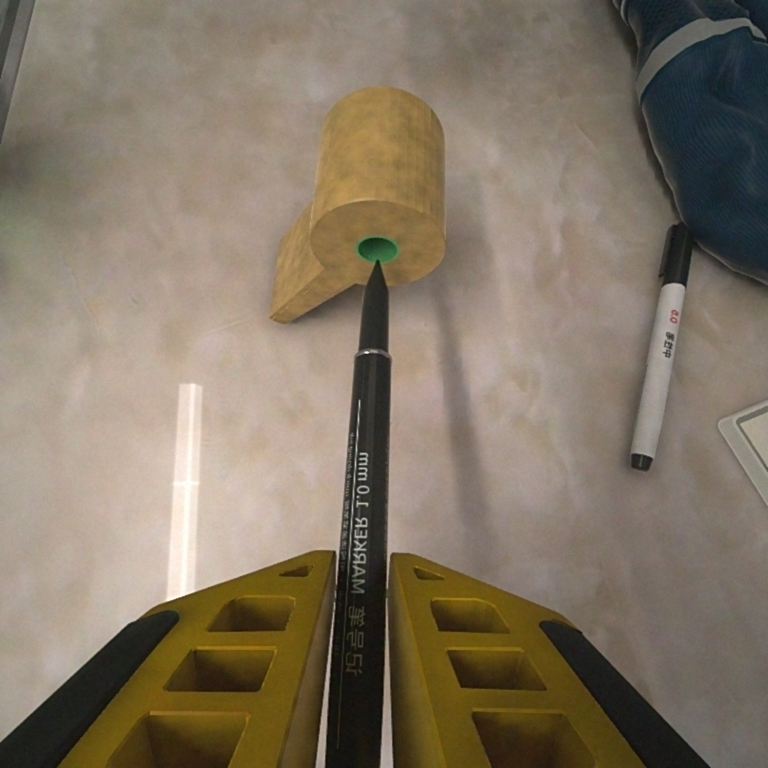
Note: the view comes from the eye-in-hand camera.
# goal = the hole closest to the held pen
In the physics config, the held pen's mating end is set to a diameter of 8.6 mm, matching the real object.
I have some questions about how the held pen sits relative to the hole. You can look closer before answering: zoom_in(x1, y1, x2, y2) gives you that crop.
zoom_in(300, 190, 450, 340)
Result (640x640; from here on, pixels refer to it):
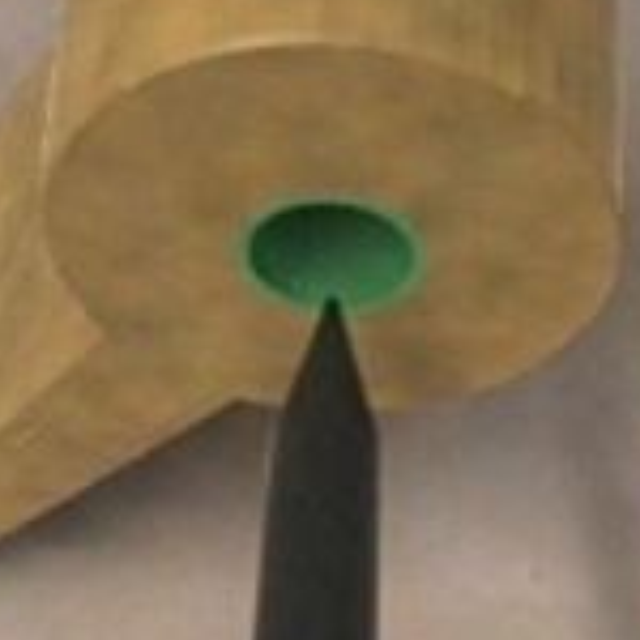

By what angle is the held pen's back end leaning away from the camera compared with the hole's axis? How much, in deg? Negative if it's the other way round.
-12

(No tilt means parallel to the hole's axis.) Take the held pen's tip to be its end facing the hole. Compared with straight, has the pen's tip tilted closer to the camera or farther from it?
Farther from the camera.

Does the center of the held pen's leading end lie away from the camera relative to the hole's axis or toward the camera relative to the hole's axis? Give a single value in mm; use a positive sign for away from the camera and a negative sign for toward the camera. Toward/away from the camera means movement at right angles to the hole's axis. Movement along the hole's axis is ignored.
-2

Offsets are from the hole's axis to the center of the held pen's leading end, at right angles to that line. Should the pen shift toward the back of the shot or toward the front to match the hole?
Toward the back

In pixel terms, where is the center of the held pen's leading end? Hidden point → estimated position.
(332, 294)

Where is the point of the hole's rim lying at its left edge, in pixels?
(246, 251)

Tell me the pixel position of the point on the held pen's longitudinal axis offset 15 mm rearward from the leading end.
(325, 438)

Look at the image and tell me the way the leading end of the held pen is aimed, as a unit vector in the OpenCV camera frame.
[0.03, -0.86, 0.50]

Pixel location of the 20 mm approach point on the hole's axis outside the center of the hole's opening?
(318, 480)

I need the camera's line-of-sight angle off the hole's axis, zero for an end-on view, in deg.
53 deg

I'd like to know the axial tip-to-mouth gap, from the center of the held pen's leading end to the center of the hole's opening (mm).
5 mm

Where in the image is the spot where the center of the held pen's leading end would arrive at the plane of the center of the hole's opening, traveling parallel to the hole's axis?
(335, 245)

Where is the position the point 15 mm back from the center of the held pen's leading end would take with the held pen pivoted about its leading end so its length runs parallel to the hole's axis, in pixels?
(324, 464)
